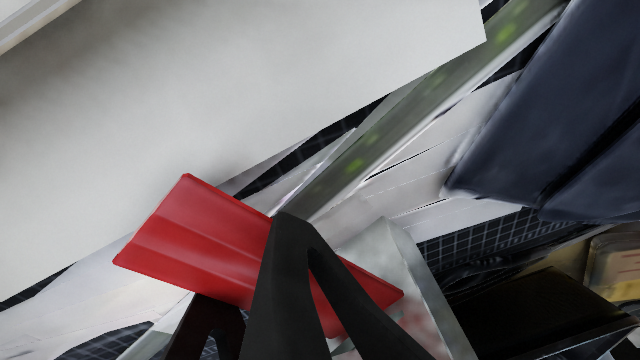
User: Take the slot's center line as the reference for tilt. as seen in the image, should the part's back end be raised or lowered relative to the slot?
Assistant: it should be lowered.
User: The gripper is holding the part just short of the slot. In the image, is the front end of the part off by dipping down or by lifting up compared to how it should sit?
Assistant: down
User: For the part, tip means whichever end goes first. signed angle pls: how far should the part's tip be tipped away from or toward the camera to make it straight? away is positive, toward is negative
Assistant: +5°
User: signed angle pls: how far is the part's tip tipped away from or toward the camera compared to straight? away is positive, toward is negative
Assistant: -5°
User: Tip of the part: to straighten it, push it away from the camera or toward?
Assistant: Away
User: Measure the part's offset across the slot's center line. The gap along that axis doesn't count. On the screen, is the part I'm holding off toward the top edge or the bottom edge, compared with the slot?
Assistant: top
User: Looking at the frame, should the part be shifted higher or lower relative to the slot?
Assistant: Lower
